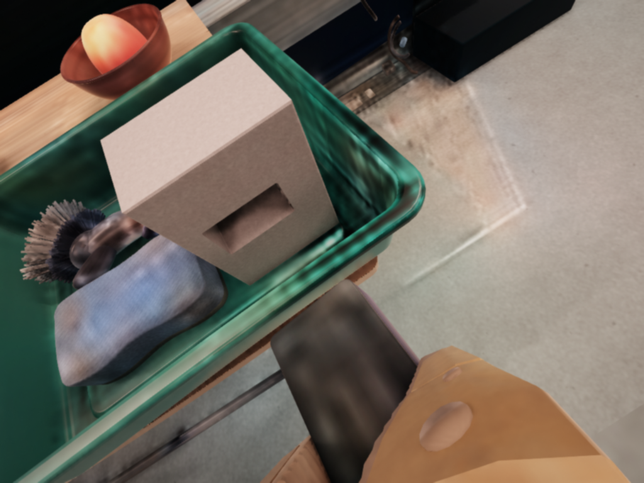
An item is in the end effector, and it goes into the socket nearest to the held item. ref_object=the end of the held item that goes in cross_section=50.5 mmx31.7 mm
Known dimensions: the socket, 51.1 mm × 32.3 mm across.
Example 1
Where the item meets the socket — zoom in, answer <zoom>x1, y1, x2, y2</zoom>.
<zoom>60, 123, 420, 483</zoom>
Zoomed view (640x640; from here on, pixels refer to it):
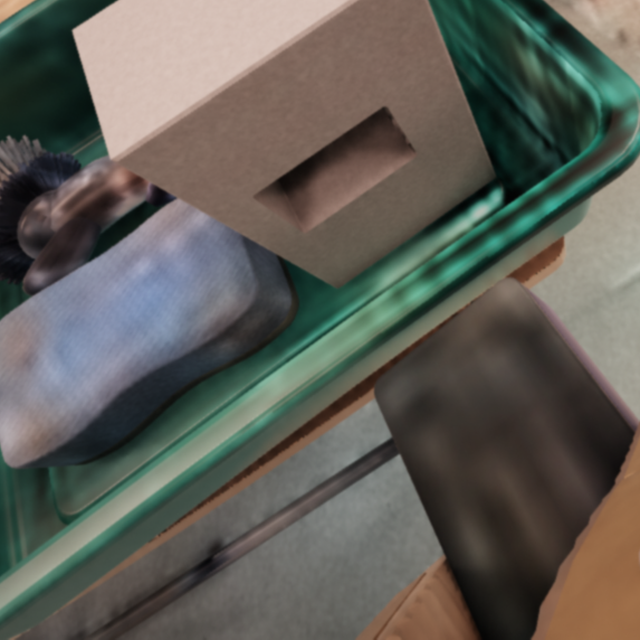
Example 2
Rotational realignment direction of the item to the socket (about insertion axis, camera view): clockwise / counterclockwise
clockwise
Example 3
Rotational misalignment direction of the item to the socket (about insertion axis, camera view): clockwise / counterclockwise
counterclockwise
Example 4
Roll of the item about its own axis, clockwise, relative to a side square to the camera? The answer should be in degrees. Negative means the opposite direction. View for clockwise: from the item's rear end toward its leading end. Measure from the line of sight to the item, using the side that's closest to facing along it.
-16
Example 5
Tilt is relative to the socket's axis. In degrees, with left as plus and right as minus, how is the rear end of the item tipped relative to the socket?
+2°
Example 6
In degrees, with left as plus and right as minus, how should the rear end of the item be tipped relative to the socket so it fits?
-2°
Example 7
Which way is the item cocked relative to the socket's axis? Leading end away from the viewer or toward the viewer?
away
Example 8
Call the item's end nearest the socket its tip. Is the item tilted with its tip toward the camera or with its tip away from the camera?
It's tilted 7° with its tip away from the camera.
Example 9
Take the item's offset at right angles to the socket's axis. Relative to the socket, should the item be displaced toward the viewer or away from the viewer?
Toward the viewer
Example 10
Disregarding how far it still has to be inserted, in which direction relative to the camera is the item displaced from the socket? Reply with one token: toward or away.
away
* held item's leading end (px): [462, 338]
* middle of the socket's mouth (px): [342, 174]
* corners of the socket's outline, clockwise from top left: [251, 196], [386, 104], [418, 155], [304, 233]
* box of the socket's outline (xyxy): [251, 104, 418, 233]
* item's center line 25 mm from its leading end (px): [507, 415]
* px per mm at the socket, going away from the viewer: 1.8
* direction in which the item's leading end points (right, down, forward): [-0.48, -0.67, 0.57]
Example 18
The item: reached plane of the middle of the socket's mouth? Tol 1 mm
no
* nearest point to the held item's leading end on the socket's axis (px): [444, 343]
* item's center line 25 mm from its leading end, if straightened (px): [510, 415]
